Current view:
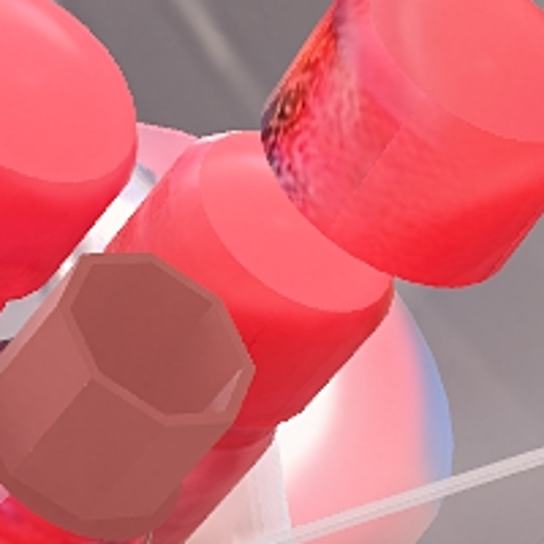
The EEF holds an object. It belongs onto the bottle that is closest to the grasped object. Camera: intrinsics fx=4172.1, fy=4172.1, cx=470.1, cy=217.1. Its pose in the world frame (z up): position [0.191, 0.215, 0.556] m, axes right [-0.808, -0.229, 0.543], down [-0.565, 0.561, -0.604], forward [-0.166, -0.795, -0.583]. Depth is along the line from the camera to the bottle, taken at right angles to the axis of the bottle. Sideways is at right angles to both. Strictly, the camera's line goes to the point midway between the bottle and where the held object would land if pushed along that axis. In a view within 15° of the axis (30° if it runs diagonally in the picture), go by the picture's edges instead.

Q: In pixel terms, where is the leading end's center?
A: [387, 180]
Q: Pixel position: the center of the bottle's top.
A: [158, 337]
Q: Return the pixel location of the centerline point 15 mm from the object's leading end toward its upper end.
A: [460, 78]
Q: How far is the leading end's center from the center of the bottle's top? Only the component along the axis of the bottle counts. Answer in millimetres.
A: 32.1 mm
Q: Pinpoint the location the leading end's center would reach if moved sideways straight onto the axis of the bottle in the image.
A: [319, 147]
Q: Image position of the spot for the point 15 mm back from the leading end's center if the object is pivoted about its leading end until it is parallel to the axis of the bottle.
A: [468, 87]
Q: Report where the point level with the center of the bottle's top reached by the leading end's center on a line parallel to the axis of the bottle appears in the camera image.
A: [223, 368]
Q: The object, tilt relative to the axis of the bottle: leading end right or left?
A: right
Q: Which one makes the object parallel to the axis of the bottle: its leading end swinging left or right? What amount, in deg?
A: 4° left
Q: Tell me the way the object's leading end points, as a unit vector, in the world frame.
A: [-0.07, 0.03, -1.00]
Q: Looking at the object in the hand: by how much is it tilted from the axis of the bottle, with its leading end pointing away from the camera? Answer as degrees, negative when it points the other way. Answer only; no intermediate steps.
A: -1
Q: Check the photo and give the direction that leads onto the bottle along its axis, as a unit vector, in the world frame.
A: [0.00, 0.00, -1.00]
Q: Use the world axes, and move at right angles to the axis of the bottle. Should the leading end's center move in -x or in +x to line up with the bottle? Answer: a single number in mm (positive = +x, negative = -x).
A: 7.7
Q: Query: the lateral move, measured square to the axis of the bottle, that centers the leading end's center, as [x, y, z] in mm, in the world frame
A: [7.7, 1.9, 0.0]
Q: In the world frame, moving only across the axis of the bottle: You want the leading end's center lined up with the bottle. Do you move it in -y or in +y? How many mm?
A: 1.9 mm +y
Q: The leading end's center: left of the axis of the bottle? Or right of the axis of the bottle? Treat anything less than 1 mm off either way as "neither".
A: right
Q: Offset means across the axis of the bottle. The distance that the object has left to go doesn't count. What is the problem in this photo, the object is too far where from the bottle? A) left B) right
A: B
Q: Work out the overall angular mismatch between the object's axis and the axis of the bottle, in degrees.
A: 5
